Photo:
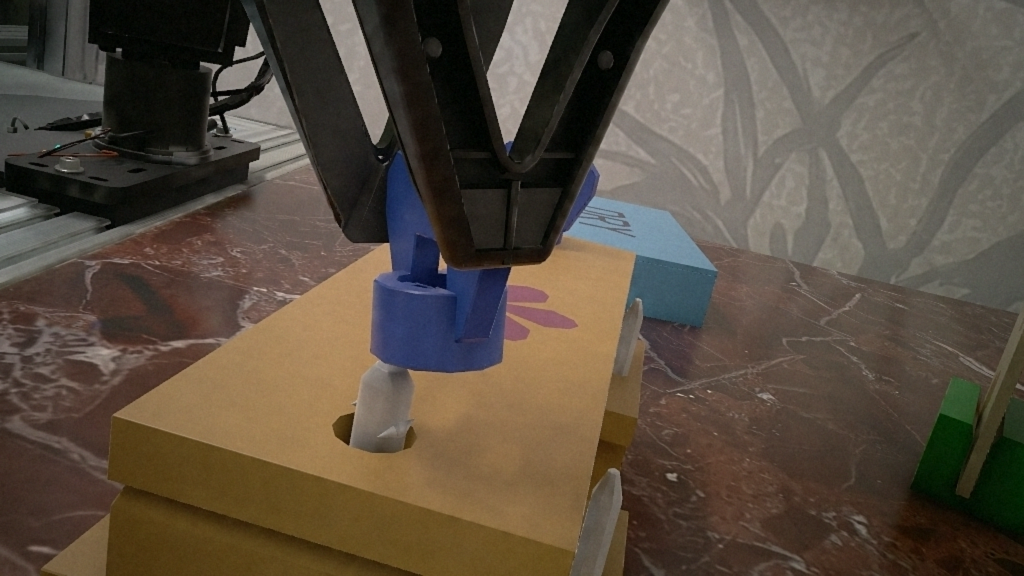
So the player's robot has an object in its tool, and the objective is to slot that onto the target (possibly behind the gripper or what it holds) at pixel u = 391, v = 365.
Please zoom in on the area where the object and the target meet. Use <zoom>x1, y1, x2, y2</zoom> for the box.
<zoom>300, 210, 570, 480</zoom>
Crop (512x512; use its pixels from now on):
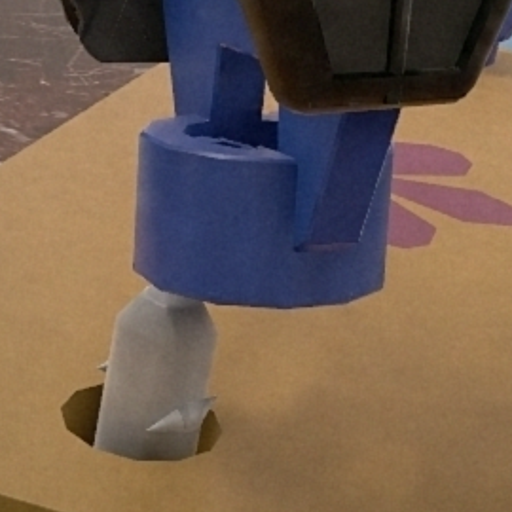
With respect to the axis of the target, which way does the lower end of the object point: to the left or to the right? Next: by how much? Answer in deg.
Right, 7°
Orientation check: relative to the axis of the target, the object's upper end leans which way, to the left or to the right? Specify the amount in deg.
Left, 7°
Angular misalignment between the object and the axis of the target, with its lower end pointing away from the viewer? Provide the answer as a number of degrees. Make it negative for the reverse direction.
-7
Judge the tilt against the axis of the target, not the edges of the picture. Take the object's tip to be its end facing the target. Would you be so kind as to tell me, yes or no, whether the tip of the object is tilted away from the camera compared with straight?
No
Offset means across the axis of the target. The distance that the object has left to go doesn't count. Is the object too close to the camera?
Yes.
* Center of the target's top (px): [173, 294]
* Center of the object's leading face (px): [260, 276]
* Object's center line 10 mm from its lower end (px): [267, 161]
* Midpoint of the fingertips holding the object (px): [237, 55]
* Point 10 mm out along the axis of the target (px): [192, 190]
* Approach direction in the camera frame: [-0.21, 0.93, 0.29]
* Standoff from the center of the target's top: 5.6 mm
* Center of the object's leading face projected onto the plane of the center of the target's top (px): [249, 335]
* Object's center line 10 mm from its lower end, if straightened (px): [282, 167]
